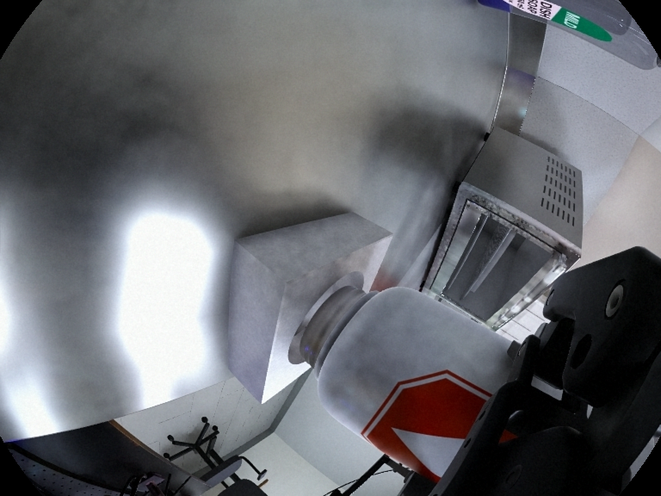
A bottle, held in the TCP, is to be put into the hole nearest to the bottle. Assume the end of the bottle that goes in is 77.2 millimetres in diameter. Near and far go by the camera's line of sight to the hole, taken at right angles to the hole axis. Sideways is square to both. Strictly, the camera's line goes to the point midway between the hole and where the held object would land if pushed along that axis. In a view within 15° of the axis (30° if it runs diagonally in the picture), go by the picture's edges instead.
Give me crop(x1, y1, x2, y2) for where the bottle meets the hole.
crop(190, 166, 520, 496)
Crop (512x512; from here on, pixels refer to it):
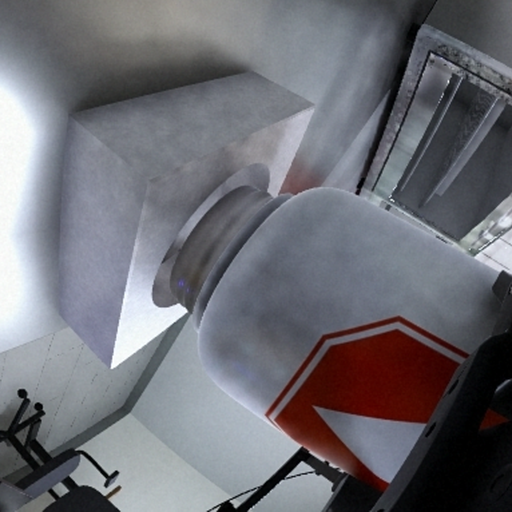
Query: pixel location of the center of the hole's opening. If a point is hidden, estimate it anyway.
x=216, y=239
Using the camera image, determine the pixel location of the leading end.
x=216, y=243
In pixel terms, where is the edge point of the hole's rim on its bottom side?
x=161, y=307
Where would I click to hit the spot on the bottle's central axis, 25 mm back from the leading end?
x=265, y=276
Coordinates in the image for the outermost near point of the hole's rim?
x=189, y=218
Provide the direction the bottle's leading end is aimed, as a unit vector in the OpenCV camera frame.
[-0.77, -0.42, 0.49]
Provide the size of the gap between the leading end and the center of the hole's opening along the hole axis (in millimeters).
3.7 mm
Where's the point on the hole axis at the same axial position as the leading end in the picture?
x=222, y=244
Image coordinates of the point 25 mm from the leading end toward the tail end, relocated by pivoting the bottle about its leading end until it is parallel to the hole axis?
x=264, y=279
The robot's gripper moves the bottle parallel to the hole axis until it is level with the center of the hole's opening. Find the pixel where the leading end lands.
x=209, y=238
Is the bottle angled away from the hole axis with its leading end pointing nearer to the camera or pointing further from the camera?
Further
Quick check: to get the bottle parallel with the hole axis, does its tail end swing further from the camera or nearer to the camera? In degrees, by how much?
Further, 4°
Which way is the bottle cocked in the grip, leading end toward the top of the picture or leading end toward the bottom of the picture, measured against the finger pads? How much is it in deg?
0°
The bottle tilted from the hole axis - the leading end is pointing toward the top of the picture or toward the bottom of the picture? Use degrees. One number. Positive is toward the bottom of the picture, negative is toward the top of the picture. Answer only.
2
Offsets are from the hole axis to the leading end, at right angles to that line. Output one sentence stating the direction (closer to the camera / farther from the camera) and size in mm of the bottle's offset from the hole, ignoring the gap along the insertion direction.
The bottle is 7.2 mm closer to the camera.
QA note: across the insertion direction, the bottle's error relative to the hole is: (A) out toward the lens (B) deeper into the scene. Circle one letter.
A
